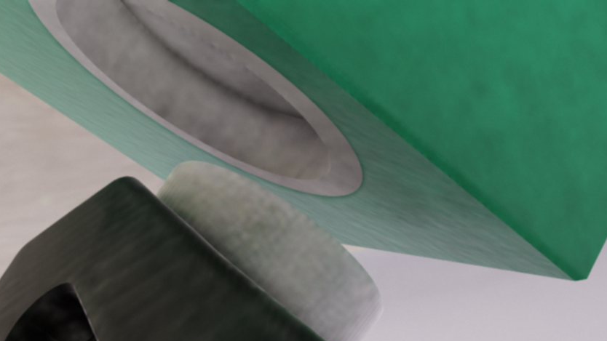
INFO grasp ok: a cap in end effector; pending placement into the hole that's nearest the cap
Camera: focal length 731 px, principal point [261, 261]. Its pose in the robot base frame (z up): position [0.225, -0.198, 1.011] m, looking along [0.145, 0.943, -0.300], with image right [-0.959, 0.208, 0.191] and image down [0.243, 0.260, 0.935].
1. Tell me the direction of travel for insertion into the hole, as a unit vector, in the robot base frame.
[-0.66, 0.00, -0.75]
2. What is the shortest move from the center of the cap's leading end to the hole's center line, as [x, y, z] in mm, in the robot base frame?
[7.2, -13.7, -6.3]
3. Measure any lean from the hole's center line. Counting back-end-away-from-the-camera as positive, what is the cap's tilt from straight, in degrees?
-6 degrees
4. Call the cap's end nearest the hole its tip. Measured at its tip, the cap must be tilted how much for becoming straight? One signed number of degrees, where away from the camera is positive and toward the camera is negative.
-6°
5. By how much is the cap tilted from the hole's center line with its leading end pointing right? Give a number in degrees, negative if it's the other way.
7
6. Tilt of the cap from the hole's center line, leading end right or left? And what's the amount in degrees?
Right, 7 deg
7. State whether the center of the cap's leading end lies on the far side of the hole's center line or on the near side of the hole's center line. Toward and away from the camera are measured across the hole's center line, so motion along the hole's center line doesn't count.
Far side
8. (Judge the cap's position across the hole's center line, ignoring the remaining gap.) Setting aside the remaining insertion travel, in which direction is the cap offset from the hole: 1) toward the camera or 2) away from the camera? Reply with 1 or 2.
2
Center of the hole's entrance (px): [194, 96]
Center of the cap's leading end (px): [277, 242]
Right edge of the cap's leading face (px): [376, 316]
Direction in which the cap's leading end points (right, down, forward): [0.57, -0.79, 0.23]
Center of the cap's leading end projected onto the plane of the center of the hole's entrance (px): [306, 190]
